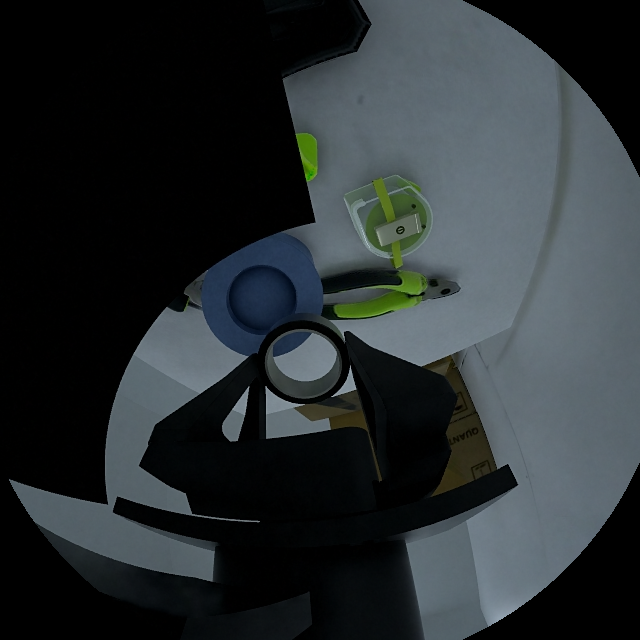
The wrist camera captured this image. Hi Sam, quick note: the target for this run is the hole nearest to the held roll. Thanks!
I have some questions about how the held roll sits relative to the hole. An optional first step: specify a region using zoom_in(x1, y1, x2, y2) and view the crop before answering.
zoom_in(170, 190, 430, 450)
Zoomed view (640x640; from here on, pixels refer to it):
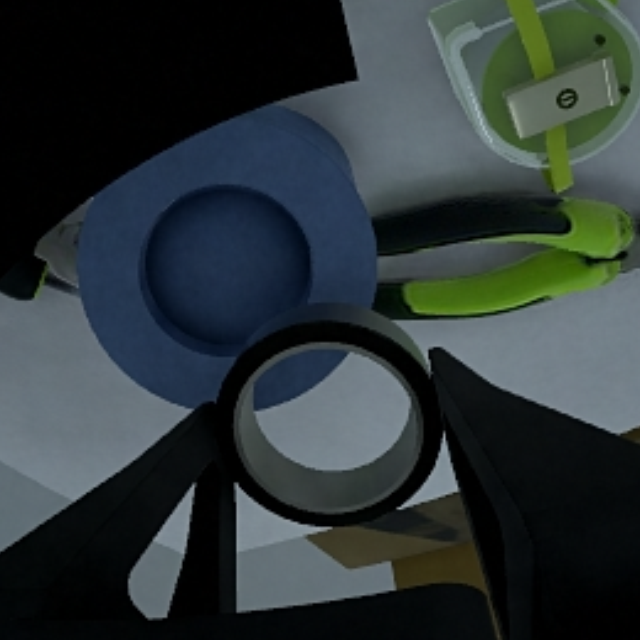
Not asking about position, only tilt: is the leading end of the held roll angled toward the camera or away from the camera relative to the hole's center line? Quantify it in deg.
2.4 degrees away
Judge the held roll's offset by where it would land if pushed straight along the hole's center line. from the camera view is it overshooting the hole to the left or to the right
to the right
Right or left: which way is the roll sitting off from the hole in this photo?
right
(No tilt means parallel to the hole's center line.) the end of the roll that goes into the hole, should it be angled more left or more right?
left
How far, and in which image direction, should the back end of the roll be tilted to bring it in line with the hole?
8.8° to the right
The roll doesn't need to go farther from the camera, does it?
No, it doesn't.
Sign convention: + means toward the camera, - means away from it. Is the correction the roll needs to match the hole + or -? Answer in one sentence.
The correction is +.
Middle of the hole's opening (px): [224, 273]
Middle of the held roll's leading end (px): [331, 402]
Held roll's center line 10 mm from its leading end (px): [329, 418]
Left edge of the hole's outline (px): [138, 278]
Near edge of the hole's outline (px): [220, 184]
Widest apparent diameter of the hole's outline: 175 px
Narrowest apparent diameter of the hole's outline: 171 px
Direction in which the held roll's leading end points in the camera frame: [-0.02, -0.26, 0.97]
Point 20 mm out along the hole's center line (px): [220, 290]
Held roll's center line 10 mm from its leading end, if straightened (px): [336, 420]
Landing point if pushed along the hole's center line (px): [317, 351]
